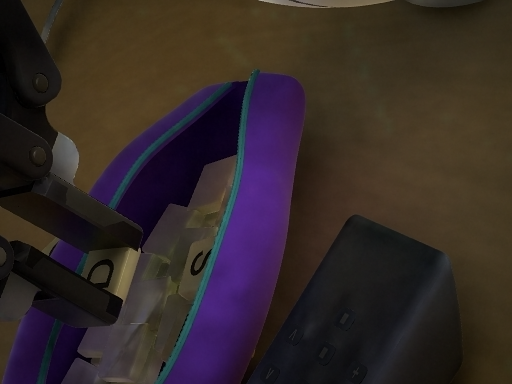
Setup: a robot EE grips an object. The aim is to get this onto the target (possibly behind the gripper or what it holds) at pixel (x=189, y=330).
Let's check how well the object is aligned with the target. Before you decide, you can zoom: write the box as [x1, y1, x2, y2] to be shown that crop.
[0, 134, 250, 384]
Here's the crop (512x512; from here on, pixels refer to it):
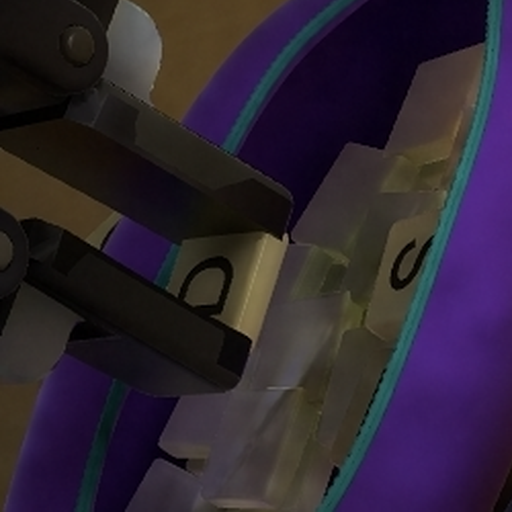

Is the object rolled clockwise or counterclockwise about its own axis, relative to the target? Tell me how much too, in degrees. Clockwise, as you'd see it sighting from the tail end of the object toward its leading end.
counterclockwise, 2°

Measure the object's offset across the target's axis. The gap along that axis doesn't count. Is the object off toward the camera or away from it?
away

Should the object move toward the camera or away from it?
toward

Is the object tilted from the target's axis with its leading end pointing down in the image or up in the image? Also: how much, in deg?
up, 4°

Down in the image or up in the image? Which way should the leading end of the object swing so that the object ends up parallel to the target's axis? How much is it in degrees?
down, 4°

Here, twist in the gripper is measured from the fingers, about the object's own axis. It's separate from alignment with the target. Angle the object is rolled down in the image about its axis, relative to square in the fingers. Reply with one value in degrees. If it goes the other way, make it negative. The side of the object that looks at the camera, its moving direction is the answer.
-1

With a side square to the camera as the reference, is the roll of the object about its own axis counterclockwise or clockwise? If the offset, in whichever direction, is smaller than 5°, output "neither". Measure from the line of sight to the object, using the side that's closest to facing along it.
counterclockwise
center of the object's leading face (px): (230, 300)
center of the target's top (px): (387, 402)
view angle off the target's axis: 56°
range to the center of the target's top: 40.2 cm
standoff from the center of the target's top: 30 mm
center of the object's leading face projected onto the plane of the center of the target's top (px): (380, 402)
